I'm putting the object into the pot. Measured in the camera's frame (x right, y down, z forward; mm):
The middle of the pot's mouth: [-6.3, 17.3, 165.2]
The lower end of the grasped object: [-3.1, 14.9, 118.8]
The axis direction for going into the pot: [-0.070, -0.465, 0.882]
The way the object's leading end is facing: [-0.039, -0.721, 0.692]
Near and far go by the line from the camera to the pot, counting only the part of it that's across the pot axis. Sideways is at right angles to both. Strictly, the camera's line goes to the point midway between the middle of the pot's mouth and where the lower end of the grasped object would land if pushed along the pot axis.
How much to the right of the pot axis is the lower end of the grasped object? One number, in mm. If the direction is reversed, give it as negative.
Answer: 1.5
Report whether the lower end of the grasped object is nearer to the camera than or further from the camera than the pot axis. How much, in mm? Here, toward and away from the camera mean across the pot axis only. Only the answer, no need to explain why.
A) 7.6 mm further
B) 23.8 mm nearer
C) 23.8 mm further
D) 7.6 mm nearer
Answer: B
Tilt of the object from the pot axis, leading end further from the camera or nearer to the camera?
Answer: Nearer
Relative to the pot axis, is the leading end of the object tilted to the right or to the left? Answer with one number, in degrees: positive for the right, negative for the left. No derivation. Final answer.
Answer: 2
